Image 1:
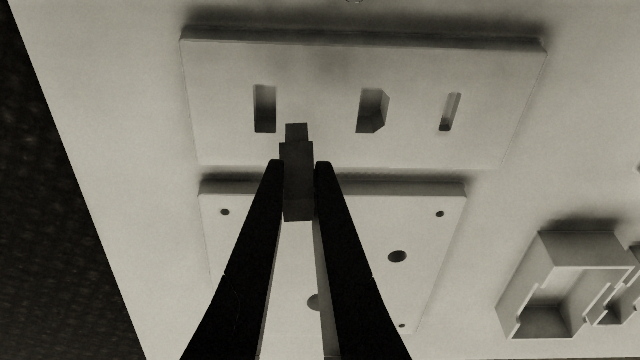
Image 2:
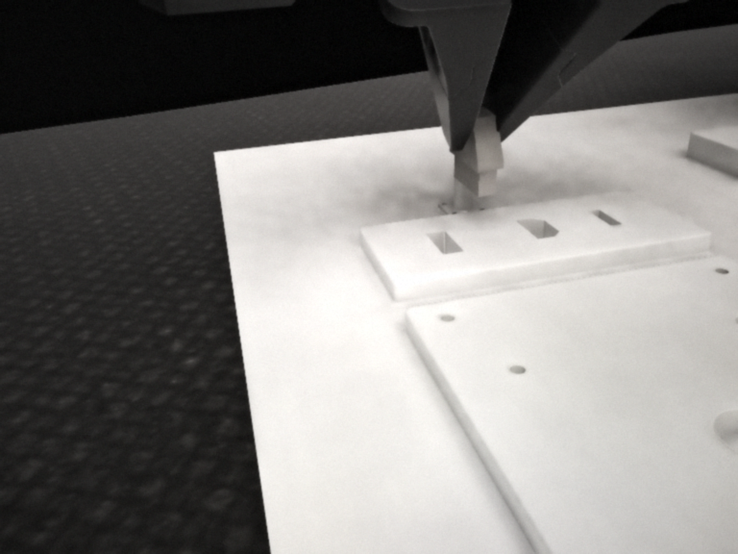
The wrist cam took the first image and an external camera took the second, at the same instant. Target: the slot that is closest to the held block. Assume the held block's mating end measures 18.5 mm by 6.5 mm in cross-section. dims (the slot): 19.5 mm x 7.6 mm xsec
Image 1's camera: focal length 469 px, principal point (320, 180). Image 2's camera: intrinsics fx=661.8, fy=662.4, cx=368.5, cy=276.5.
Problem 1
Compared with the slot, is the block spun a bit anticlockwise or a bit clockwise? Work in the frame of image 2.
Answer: anticlockwise
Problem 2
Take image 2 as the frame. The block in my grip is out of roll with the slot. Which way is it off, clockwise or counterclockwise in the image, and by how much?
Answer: Counterclockwise, by 6°.
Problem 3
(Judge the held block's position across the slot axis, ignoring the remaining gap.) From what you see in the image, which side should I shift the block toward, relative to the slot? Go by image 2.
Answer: The left
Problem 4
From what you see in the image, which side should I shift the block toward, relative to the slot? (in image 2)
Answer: The left
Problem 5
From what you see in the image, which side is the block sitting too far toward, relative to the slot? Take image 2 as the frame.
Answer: The right
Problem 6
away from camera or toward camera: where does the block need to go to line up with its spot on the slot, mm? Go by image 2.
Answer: toward camera, 4.3 mm
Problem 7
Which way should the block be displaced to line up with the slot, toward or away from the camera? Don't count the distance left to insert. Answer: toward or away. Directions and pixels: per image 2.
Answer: toward
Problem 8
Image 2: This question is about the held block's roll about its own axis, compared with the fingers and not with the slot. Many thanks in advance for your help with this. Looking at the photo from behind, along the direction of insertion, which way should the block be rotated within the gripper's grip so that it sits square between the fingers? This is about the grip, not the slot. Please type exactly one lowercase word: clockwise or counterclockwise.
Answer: clockwise
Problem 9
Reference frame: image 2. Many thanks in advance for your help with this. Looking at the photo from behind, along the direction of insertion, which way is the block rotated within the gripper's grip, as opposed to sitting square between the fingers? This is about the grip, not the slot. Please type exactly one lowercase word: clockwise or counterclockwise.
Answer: counterclockwise
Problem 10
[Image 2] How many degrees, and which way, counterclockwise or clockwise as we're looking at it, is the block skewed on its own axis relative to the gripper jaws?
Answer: 7 degrees counterclockwise
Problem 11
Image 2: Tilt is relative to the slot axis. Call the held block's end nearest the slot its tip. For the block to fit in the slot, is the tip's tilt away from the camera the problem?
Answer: Yes
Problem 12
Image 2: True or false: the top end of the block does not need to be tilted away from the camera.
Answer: False
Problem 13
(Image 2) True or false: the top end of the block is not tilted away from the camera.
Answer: True
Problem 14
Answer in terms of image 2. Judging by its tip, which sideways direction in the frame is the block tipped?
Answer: Left
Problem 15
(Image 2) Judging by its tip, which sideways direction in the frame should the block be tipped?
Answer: Right
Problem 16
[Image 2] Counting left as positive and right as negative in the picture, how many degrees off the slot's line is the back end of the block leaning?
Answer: -2°
